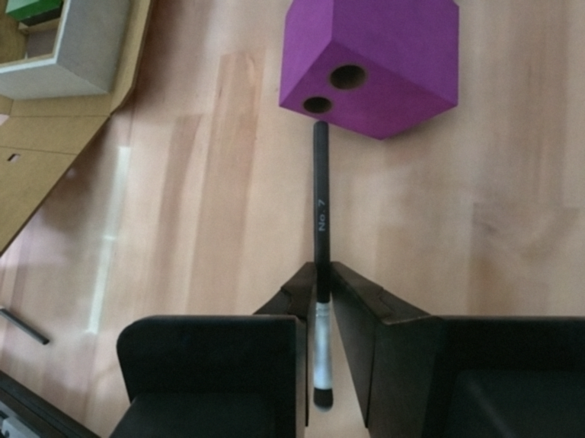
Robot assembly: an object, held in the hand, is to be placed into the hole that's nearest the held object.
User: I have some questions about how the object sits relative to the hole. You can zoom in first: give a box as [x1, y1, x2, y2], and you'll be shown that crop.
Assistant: [200, 70, 360, 230]
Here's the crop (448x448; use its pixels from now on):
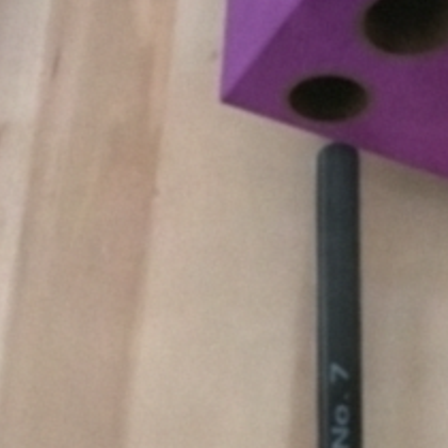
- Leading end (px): (337, 143)
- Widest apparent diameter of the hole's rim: 80 px
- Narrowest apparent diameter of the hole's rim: 46 px
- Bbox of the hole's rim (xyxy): [288, 75, 368, 121]
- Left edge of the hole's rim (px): (288, 99)
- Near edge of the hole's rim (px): (329, 75)
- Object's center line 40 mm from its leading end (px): (339, 397)
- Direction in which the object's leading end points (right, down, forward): [-0.02, -1.00, -0.07]
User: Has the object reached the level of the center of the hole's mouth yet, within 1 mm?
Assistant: No
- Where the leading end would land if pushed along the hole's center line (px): (340, 89)
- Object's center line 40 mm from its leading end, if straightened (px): (321, 395)
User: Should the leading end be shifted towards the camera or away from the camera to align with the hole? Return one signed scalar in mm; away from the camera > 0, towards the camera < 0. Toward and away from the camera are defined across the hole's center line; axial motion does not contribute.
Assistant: 3.0
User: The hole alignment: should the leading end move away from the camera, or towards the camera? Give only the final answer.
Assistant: Away
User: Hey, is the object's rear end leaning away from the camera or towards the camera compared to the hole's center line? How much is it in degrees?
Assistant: Away, 9°
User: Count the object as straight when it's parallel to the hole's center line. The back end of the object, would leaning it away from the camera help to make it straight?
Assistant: No
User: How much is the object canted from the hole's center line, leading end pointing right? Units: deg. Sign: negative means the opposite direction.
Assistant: -4
